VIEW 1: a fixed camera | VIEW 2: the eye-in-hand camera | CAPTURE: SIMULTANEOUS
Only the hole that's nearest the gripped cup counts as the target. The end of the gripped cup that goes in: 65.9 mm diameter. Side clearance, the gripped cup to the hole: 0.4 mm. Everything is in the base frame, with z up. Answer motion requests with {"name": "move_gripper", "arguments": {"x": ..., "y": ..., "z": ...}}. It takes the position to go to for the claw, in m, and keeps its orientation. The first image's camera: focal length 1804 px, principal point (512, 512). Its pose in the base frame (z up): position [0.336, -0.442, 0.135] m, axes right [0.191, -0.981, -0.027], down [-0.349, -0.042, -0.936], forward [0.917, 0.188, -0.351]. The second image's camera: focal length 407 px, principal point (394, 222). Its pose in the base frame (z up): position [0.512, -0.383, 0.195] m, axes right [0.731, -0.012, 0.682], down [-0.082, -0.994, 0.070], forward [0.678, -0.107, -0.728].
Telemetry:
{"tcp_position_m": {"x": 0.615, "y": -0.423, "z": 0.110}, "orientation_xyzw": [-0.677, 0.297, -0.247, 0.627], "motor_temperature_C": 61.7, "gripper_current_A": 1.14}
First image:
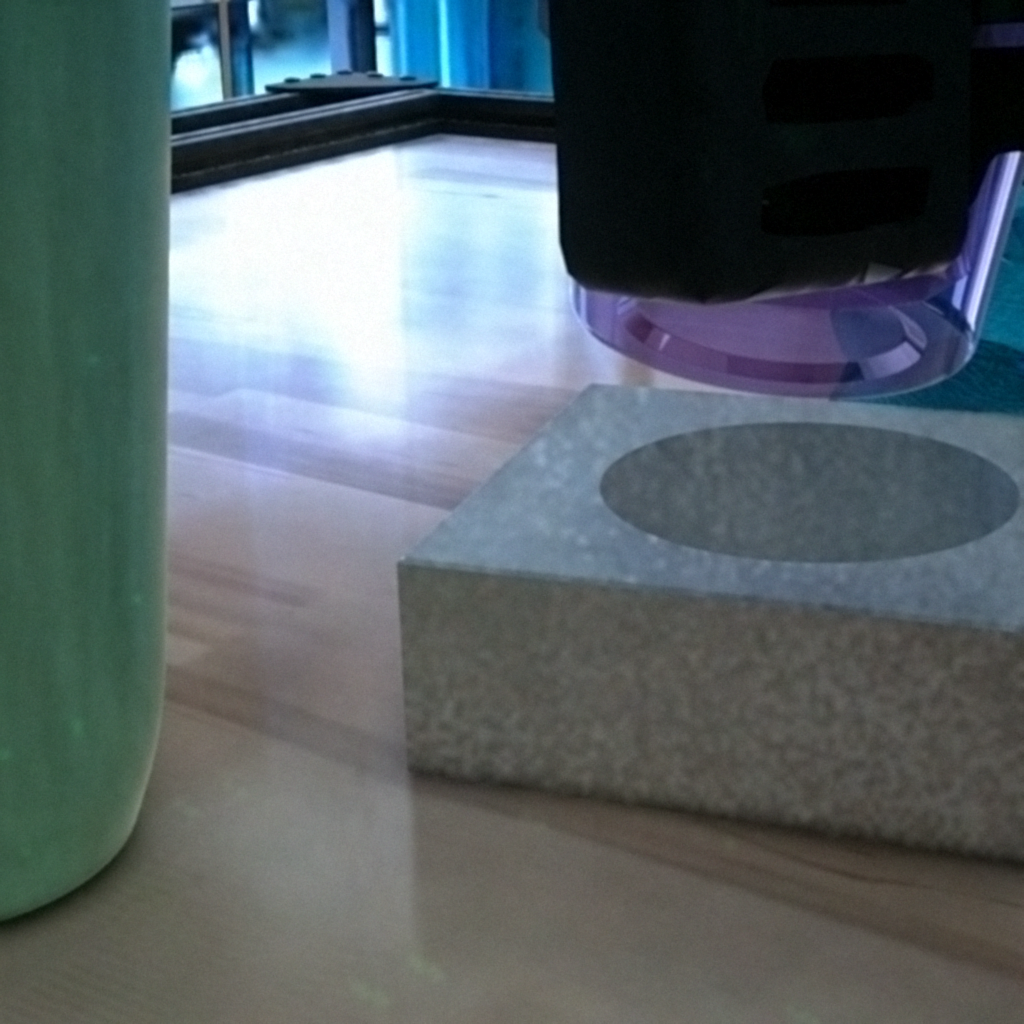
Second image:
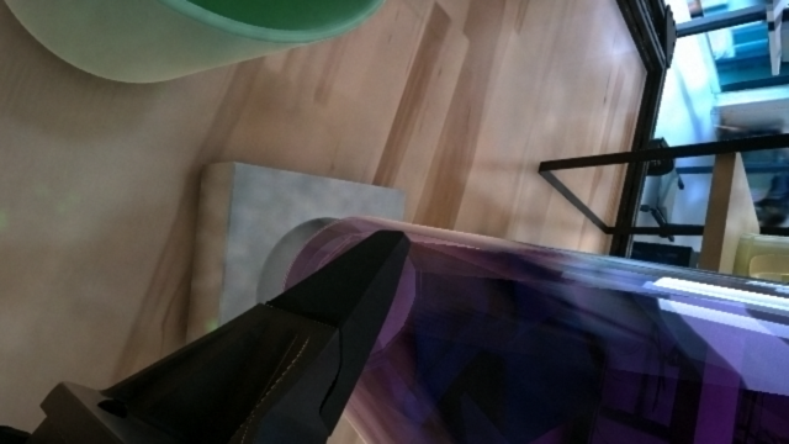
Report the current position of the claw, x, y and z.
{"x": 0.615, "y": -0.423, "z": 0.110}
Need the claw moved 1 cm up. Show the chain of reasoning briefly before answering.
Now at {"x": 0.615, "y": -0.423, "z": 0.110}
Move by {"x": 0.000, "y": 0.000, "z": 0.010}
x: 0.615 + 0.000 = 0.615
y: -0.423 + 0.000 = -0.423
z: 0.110 + 0.010 = 0.120
Final answer: {"name": "move_gripper", "arguments": {"x": 0.615, "y": -0.423, "z": 0.120}}
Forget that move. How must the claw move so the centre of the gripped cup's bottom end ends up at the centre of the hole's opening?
{"name": "move_gripper", "arguments": {"x": 0.621, "y": -0.429, "z": 0.082}}
